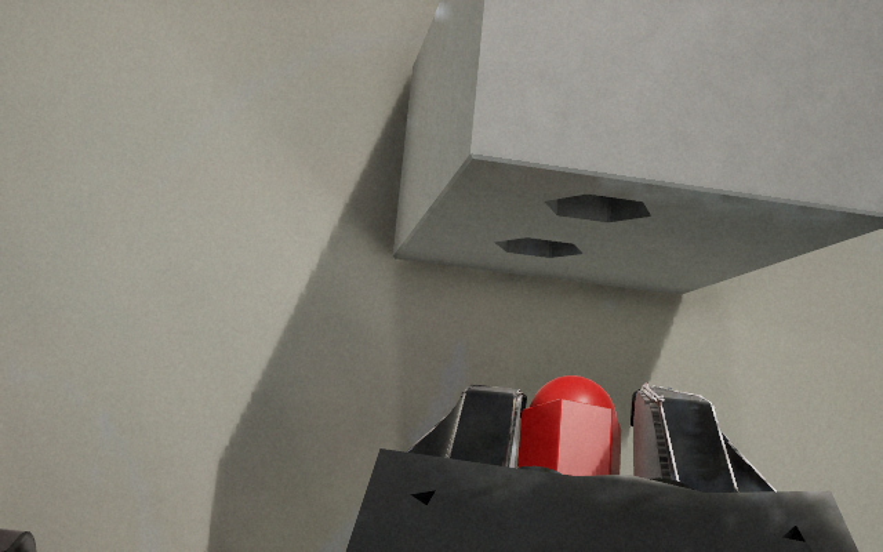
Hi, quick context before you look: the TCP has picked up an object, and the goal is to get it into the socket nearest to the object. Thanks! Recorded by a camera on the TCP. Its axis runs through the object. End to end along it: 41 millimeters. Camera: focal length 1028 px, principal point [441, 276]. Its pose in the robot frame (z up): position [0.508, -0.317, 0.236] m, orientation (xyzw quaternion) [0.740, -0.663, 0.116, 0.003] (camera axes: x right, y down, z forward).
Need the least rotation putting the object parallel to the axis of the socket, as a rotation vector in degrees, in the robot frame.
[0, -19, 5]
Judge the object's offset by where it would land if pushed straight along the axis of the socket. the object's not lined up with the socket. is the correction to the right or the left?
to the right
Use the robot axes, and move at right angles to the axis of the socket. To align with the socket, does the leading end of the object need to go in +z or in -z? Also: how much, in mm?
8.7 mm -z
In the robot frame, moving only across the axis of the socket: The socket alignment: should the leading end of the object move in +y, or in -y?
-y
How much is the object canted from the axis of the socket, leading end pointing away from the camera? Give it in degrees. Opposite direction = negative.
20
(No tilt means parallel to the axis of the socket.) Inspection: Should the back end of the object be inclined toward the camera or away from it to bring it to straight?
The back end should be inclined 20° away from the camera.
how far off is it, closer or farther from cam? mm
closer, 9.7 mm
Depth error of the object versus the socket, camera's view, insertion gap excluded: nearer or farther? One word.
nearer
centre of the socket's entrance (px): [598, 209]
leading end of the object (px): [574, 379]
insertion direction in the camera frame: [0.09, -0.98, 0.17]
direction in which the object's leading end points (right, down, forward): [0.12, -0.86, 0.50]
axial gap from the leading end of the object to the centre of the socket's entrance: 30.2 mm
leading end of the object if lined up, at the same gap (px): [585, 385]
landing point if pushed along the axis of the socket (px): [587, 193]
